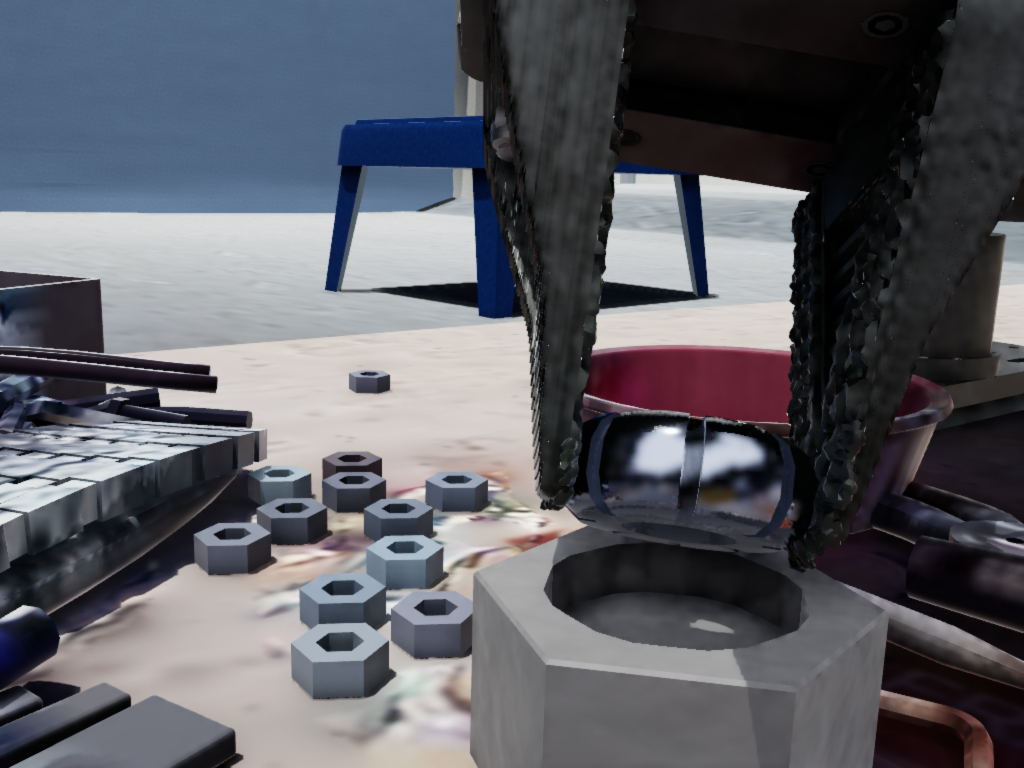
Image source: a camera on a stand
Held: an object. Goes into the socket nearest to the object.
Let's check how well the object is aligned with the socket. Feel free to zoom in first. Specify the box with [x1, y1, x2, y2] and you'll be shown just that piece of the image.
[450, 258, 960, 768]
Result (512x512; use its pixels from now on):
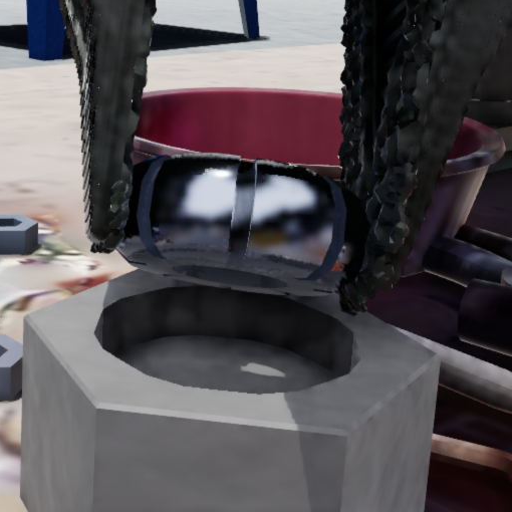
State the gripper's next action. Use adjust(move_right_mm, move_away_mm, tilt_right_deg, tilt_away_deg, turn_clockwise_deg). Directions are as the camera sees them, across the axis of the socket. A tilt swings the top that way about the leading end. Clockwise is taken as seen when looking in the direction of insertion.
adjust(-0.1, -0.1, -3, -27, 0)
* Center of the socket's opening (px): (225, 333)
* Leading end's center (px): (229, 276)
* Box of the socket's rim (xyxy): [93, 285, 359, 394]
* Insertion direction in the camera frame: [-0.03, 0.98, 0.20]
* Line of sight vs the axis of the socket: 67°
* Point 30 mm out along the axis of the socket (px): (236, 146)
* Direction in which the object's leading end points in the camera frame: [-0.16, 0.96, -0.25]
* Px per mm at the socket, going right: 6.5
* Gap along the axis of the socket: 9.3 mm
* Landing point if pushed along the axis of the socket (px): (225, 333)
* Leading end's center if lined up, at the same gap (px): (228, 277)
